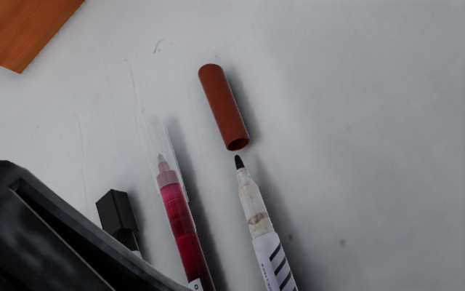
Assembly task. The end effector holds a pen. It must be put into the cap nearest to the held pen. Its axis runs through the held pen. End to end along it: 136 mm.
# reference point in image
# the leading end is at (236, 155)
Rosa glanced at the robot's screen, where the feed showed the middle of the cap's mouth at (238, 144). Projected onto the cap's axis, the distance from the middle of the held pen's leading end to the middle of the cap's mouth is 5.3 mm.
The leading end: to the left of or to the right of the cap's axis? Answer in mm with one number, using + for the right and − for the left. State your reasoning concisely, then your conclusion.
Leading end at (236, 155), cap at (238, 144)
Gap along the axis ≈ 5.3 mm
Pushed straight in, it lands at (232, 144)
Its miss has a component of 5.8 px to the left
Scale that way ≈ 2.34 px/mm
Offset = 5.8 / 2.34 = 2.5 mm
Answer: -2.5
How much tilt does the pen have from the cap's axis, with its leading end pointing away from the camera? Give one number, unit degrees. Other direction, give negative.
0
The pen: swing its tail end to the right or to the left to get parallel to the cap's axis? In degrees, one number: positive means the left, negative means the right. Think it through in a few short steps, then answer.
Leading end at (236, 155)
50 mm back along its center line: (276, 272)
If it were straight, that would be at (280, 271)
The difference has a component of 4.5 px to the left
At about 2.76 px/mm, that's 4.5 / 2.76 = 1.6 mm
Its tail end leans asin(1.6 / 50) = 2° that way, so its leading end points to the right
Answer: -2
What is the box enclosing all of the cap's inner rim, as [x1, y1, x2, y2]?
[228, 138, 248, 150]
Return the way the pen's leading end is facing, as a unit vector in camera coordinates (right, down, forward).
[-0.29, -0.84, 0.46]
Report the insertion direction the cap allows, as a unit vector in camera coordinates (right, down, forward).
[-0.32, -0.83, 0.46]
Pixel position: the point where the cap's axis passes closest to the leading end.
(242, 154)
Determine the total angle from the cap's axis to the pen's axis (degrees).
2°
